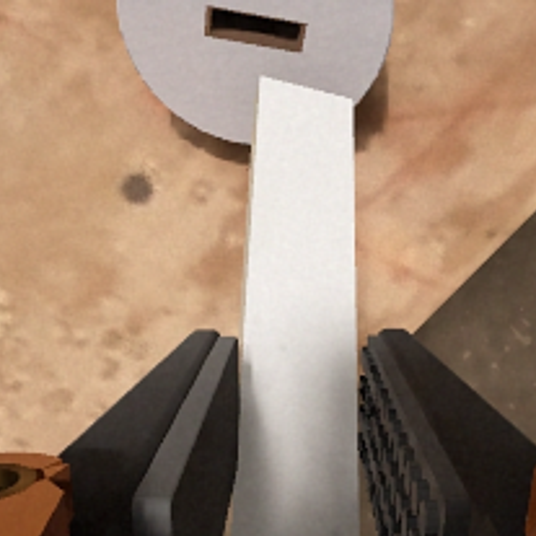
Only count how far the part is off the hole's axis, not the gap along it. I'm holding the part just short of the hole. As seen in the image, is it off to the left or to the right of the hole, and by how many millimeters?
To the right, 12.2 mm
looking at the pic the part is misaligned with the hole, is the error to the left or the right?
to the right
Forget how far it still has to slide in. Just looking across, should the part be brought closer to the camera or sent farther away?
farther away
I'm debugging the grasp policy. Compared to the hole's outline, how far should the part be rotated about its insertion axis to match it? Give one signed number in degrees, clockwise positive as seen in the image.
-5°
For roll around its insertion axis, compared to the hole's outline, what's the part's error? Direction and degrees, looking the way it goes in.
Clockwise 5°
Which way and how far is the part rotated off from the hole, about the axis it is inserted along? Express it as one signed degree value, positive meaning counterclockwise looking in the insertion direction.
-5°
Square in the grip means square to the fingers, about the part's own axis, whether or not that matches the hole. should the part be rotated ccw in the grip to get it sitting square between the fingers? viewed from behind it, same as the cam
yes
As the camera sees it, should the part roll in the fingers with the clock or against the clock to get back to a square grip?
against the clock
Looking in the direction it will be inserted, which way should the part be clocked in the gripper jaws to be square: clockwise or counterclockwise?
Counterclockwise
